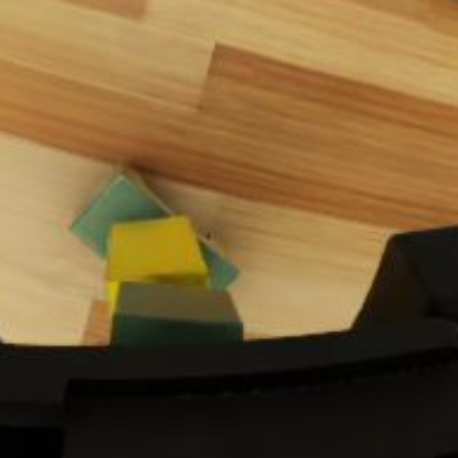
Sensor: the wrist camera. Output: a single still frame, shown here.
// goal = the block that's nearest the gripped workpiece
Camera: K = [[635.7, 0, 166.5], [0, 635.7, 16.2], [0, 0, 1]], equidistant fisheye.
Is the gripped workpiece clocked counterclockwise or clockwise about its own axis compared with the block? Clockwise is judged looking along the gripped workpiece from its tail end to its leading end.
Clockwise

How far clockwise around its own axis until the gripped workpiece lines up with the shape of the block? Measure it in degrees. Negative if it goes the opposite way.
-12.0

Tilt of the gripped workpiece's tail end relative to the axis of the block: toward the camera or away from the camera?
Toward
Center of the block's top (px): (160, 321)
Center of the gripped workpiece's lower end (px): (168, 334)
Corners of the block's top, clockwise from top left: (103, 280), (207, 269), (216, 359), (116, 370)
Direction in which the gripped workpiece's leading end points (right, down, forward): [-0.03, 0.14, 0.99]
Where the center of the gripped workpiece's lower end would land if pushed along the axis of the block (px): (166, 321)
